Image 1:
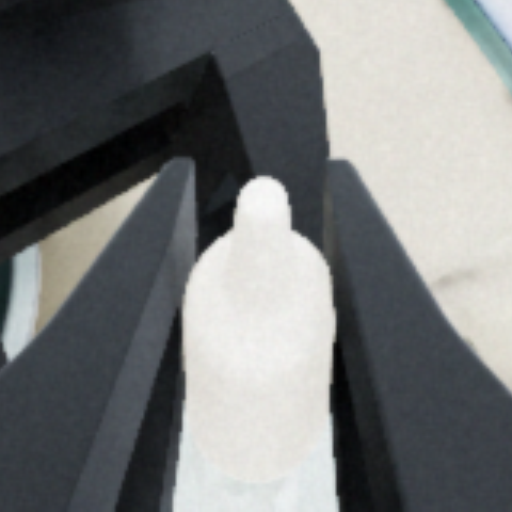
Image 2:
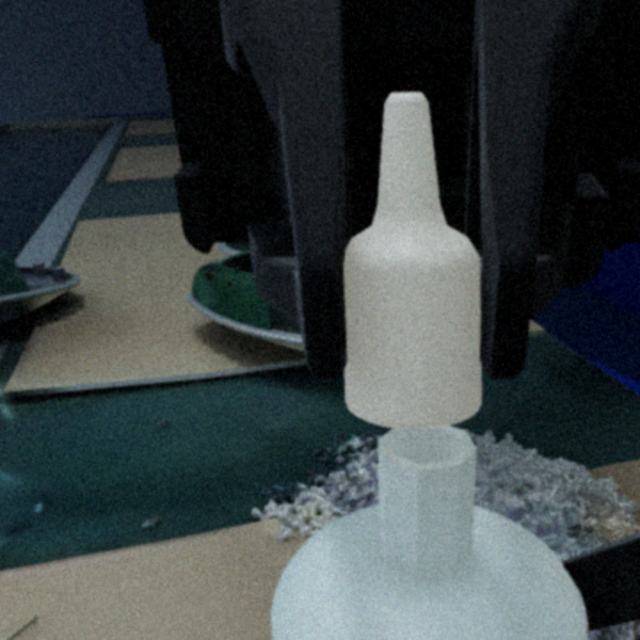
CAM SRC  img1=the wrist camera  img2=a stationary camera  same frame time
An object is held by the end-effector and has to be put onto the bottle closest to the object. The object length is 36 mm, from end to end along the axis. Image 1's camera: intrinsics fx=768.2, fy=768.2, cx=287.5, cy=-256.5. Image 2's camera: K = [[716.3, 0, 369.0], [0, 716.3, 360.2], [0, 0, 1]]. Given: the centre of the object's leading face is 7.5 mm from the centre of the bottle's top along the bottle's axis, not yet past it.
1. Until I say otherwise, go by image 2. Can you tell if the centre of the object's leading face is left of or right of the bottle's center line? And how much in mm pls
2 mm left
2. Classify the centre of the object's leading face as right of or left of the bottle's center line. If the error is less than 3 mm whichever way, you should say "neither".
neither
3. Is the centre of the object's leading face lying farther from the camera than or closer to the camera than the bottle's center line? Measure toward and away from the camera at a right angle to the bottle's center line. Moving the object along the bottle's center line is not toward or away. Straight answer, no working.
closer
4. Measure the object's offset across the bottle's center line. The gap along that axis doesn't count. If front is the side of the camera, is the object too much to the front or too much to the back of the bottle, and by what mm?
Too much to the front, 2 mm.
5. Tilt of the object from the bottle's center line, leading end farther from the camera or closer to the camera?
closer
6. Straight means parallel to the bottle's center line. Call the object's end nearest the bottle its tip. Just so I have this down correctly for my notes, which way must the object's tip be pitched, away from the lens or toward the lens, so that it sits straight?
Away
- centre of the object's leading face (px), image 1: (258, 387)
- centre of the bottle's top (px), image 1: (243, 441)
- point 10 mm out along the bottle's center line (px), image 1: (243, 394)
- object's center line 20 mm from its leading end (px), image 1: (256, 287)
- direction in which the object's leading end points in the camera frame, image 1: [0.00, 0.90, 0.44]
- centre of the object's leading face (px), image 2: (413, 398)
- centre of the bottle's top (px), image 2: (426, 443)
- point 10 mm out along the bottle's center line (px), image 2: (426, 375)
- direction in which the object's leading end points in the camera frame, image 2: [0.02, 0.93, 0.36]
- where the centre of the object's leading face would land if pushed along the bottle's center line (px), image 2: (413, 450)
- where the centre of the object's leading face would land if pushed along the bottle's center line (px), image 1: (258, 423)
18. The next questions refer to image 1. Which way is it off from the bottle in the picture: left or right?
Right
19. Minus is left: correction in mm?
-2 mm
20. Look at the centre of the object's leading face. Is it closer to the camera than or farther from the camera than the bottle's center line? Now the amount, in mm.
2 mm farther
